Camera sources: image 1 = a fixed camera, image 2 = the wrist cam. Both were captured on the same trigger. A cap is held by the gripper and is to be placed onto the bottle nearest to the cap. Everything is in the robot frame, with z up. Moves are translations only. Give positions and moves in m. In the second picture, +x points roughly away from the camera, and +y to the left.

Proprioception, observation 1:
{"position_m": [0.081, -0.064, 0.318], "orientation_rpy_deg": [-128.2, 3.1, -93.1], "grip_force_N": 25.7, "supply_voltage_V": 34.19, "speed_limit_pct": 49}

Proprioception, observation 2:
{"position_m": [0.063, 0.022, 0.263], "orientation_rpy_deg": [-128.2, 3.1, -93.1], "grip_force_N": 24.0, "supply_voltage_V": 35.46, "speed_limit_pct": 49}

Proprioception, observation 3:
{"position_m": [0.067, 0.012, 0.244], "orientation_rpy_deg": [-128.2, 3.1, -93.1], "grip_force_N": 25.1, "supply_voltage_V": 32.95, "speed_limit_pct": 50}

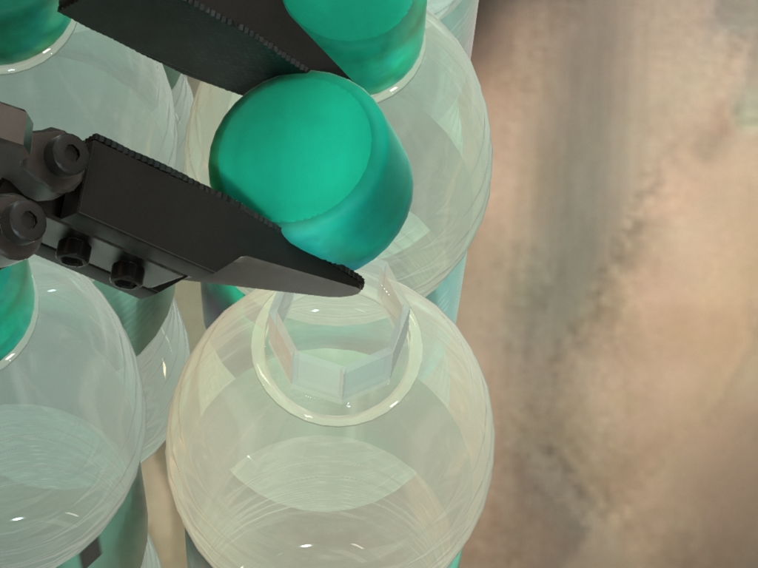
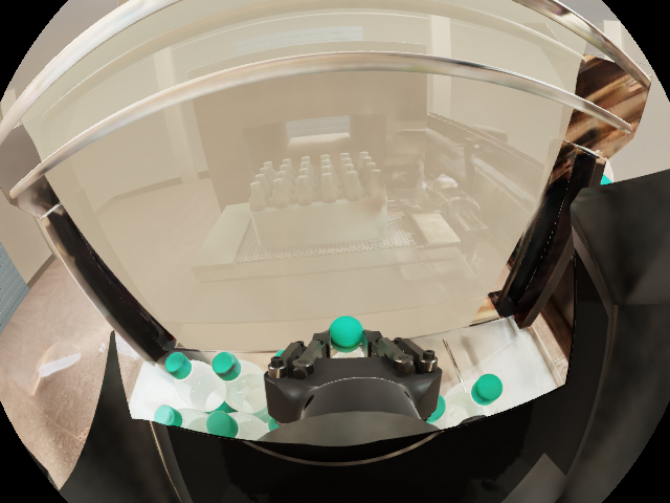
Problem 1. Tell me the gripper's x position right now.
0.067
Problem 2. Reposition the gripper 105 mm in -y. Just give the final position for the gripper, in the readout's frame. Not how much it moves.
[0.067, -0.093, 0.244]
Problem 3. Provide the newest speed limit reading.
50%
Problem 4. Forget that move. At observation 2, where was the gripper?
[0.063, 0.022, 0.263]
